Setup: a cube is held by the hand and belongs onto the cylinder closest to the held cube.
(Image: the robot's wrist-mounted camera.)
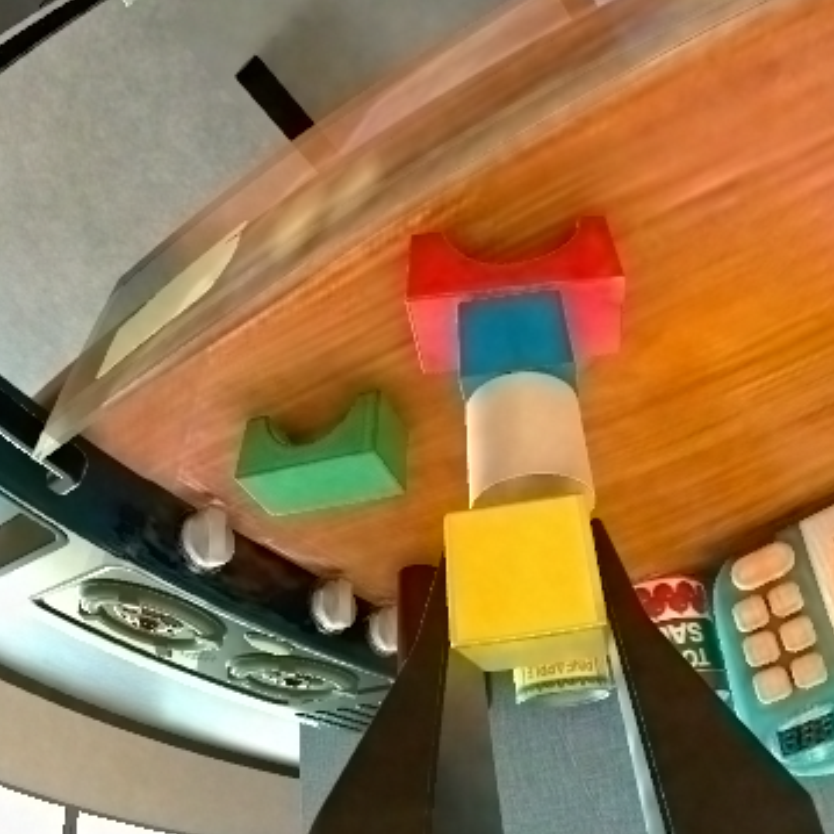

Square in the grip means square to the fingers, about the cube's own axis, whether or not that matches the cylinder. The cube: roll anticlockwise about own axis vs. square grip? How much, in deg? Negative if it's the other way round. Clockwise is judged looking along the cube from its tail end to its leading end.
+1
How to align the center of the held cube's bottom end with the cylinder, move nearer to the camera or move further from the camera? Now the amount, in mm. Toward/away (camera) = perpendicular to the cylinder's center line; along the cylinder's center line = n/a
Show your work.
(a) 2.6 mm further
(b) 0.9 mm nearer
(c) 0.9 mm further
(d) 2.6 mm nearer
Leading end at (524,528), cylinder at (533,509)
Gap along the axis ≈ 6.2 mm
Pushed straight on, it lands at (522,504)
Its miss has a component of 5.9 px nearer to the camera
Scale that way ≈ 2.26 px/mm
Offset = 5.9 / 2.26 = 2.6 mm
So: a
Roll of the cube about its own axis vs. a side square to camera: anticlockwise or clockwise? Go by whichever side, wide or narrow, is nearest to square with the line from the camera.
Anticlockwise
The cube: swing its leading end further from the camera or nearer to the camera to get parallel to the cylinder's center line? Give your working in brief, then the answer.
If it were straight, the cube would be seen about 61° from end-on
It's seen about 68° from end-on
Its tail end leans 68 - 61 = 7° further from the camera, so its leading end points nearer to the camera
So: Further
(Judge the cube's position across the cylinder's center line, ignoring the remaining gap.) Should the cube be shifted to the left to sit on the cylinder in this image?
No
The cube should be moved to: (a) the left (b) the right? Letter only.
b
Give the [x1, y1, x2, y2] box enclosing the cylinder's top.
[470, 474, 595, 538]
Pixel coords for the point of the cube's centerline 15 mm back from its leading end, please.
(532,592)
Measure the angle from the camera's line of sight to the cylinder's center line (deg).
59
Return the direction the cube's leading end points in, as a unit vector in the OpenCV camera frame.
[-0.12, -0.74, 0.66]
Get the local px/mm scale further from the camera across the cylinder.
2.2
